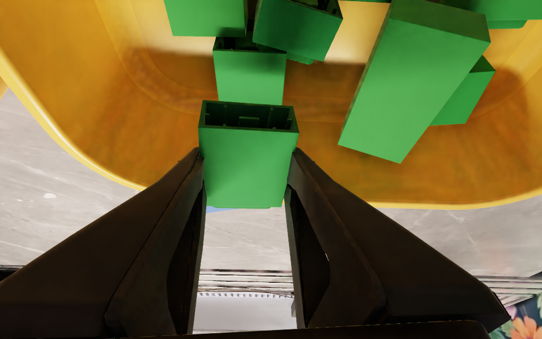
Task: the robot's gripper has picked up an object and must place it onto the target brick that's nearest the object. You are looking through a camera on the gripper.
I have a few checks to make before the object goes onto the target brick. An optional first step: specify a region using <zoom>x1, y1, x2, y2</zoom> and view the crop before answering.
<zoom>130, 0, 360, 230</zoom>
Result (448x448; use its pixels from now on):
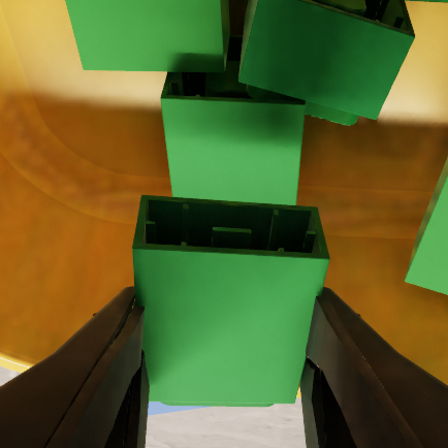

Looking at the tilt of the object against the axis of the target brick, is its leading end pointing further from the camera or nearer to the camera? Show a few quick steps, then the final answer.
If it were straight, the object would be seen about 47° from end-on
It's seen about 40° from end-on
Its tail end leans 47 - 40 = 7° nearer to the camera, so its leading end points further from the camera
So: Further

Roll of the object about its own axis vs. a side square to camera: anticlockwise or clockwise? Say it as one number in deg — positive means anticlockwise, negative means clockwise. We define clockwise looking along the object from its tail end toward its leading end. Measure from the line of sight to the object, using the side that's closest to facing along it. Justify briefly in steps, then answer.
Across its leading end, its midline runs from (144, 278) to (301, 286)
Square to the camera, that would run from (144, 284) to (301, 281)
So it's rolled about 5° clockwise
So: -5

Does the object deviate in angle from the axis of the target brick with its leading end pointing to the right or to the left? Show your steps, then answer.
Leading end at (224, 282)
10 mm back along its center line: (225, 316)
If it were straight, that would be at (220, 320)
The difference has a component of 4.0 px to the right
At about 5.25 px/mm, that's 4.0 / 5.25 = 0.8 mm
Its tail end leans asin(0.8 / 10) = 5° that way, so its leading end points to the left
So: Left

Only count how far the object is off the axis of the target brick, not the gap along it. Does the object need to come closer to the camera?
No.

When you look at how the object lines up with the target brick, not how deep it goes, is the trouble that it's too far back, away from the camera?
No

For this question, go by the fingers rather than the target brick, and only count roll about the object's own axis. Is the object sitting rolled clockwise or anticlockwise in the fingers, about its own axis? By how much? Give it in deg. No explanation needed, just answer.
2 deg clockwise

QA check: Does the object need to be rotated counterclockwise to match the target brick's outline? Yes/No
Yes

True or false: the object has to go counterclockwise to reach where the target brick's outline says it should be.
True.

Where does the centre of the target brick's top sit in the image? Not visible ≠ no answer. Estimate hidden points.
(234, 174)

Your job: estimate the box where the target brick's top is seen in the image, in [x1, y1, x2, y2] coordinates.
[158, 96, 306, 236]

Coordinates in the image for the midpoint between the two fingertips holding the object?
(223, 314)

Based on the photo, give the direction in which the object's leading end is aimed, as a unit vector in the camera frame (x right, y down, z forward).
[-0.08, -0.70, 0.71]

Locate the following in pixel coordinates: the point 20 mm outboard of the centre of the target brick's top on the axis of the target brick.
(229, 229)

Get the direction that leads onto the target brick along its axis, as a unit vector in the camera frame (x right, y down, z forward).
[0.01, -0.78, 0.62]

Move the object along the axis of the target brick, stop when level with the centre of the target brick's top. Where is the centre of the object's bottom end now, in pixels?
(234, 172)

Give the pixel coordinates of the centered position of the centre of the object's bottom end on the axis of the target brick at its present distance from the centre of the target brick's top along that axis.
(223, 285)
